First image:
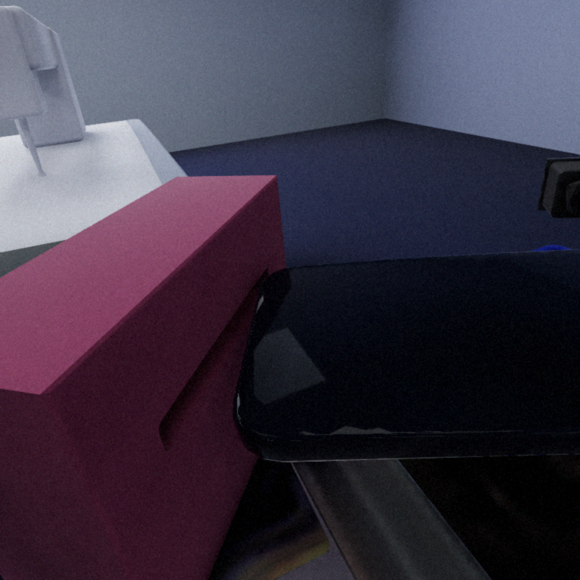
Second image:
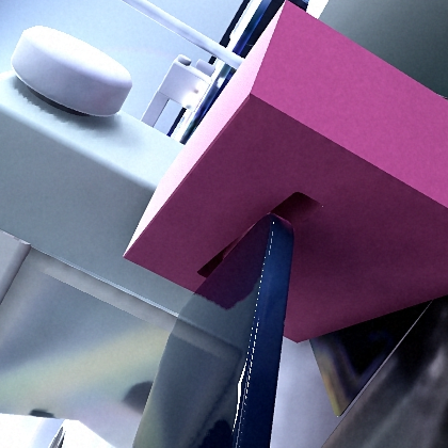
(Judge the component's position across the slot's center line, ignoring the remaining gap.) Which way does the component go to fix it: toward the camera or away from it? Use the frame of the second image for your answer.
Toward the camera, 3.2 mm.
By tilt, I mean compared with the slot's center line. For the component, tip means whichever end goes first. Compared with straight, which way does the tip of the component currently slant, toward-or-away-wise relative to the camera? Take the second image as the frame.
Away from the camera
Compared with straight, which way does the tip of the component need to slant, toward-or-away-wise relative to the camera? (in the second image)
Toward the camera
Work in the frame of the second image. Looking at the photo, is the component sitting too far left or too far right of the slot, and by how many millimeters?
Too far left, 4.5 mm
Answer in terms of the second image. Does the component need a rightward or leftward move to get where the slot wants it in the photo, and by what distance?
Rightward, 4.5 mm
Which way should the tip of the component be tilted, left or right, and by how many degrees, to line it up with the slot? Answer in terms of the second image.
Right, 3 degrees
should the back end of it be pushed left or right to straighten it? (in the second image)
left
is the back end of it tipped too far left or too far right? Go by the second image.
right
